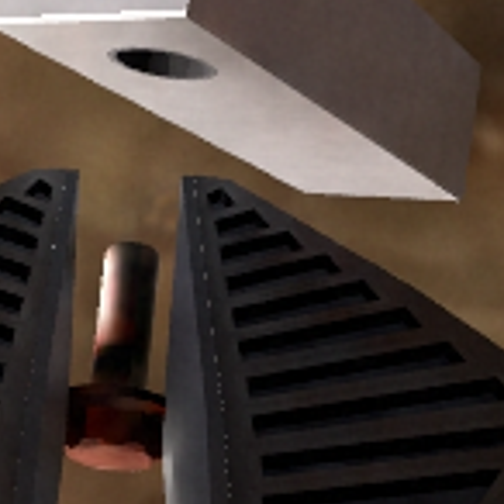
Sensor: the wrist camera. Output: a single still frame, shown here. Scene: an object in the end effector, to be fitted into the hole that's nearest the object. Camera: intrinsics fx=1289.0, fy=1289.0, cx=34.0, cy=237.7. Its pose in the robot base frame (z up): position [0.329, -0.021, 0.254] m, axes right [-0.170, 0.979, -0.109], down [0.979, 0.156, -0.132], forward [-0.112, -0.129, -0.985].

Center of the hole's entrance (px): (162, 64)
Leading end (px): (133, 250)
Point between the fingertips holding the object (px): (121, 310)
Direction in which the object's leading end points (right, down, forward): [0.11, -0.89, 0.43]
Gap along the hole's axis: 18 mm
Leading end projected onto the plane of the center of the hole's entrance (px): (160, 84)

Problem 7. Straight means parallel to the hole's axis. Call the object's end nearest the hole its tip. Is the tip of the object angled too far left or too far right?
Too far left

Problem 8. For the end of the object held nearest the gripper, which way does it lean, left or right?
right

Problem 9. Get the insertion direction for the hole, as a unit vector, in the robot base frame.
[-1.00, 0.00, 0.00]

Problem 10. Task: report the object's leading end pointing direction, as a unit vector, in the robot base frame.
[-0.94, -0.09, -0.32]

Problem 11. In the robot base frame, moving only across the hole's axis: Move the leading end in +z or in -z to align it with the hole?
+z

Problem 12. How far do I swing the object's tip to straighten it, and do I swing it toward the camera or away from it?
19°, toward the camera

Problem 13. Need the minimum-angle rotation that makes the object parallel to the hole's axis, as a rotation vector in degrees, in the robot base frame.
[0, 19, -5]

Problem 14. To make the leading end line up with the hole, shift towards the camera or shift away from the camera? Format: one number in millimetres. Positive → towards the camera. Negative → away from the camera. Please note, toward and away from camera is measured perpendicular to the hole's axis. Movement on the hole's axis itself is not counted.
8

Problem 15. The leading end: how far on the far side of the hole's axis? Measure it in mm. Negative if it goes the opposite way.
8
